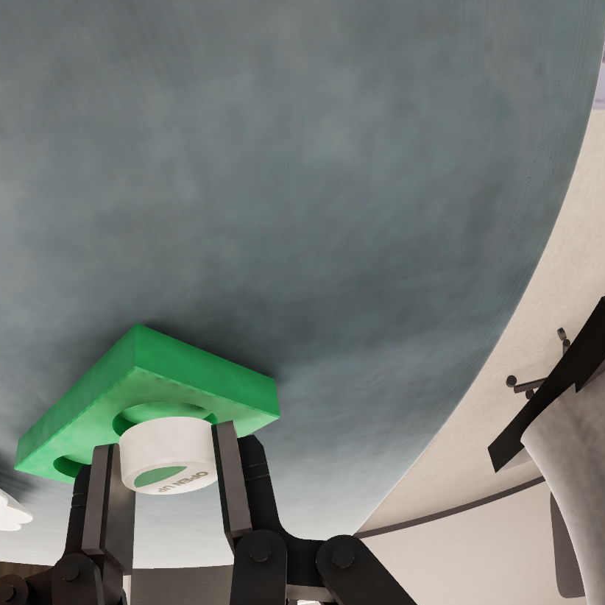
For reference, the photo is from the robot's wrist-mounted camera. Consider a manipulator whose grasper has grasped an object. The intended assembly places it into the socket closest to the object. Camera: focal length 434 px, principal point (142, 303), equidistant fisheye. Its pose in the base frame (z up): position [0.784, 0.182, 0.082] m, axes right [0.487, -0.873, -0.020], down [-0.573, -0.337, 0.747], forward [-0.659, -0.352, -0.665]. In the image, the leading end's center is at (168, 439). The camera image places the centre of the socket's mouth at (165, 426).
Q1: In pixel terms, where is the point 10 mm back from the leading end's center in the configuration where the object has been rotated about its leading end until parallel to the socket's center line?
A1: (169, 468)
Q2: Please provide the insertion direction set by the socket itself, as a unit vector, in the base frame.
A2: [0.00, 0.00, -1.00]
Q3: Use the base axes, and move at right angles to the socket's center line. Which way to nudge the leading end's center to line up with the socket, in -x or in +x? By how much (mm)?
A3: 8 mm -x
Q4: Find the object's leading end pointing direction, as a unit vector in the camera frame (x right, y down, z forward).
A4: [-0.06, -0.73, 0.68]
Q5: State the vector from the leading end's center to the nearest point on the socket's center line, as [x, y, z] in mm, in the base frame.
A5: [-8.4, -3.8, 0.0]
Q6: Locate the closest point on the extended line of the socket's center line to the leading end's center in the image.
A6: (165, 450)
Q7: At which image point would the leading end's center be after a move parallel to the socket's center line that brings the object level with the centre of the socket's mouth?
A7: (168, 414)
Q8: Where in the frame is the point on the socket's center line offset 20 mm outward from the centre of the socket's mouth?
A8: (165, 480)
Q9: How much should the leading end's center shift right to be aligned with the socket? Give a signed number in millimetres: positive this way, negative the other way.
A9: -1
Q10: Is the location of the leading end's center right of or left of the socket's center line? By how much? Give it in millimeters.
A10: 1 mm right
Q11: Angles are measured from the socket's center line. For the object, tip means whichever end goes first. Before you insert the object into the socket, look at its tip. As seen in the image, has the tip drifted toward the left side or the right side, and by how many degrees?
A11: The left side, 5 degrees
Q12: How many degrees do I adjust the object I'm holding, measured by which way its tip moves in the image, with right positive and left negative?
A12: 5°
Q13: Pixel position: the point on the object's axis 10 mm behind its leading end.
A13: (171, 468)
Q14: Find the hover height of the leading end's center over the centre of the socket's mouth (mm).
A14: 9
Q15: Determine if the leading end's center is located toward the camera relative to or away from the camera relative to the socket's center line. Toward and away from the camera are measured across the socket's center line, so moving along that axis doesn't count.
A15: Toward
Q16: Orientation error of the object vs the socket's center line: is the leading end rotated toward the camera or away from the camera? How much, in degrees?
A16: 1 deg away
